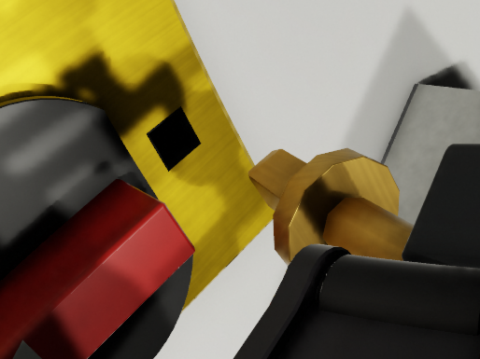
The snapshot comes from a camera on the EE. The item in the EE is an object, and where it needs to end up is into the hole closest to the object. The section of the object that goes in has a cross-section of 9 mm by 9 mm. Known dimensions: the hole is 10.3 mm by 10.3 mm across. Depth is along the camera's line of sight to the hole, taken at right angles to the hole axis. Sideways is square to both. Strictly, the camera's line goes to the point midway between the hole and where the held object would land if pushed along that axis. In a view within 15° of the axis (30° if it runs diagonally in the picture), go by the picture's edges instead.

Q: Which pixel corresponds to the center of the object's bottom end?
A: [267, 172]

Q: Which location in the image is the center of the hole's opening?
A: [174, 138]

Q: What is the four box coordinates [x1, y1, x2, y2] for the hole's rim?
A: [148, 109, 198, 168]

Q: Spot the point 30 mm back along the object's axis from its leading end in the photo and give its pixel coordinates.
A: [359, 231]

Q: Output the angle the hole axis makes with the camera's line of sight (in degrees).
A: 31°

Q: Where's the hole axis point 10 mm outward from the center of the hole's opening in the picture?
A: [194, 145]

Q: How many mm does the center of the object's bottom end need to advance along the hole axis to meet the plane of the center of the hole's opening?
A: 36.0 mm

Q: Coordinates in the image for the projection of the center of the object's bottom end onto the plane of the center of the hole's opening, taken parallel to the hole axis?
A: [179, 143]

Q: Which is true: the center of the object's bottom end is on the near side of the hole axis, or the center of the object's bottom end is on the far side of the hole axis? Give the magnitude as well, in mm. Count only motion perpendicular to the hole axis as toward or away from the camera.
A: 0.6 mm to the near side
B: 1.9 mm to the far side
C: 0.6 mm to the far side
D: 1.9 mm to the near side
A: B

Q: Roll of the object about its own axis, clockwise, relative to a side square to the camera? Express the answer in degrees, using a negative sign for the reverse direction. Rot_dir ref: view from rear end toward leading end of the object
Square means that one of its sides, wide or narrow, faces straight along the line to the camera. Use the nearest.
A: +19

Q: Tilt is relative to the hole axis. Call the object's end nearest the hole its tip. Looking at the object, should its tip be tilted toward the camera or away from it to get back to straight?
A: toward

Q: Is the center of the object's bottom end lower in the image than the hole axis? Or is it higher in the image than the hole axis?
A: Lower

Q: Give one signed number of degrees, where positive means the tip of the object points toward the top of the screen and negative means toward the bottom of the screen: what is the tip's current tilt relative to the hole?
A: 10

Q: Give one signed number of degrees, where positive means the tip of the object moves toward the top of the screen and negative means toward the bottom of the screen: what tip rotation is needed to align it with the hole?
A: -10

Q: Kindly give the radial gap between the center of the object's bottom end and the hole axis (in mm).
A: 2.0 mm
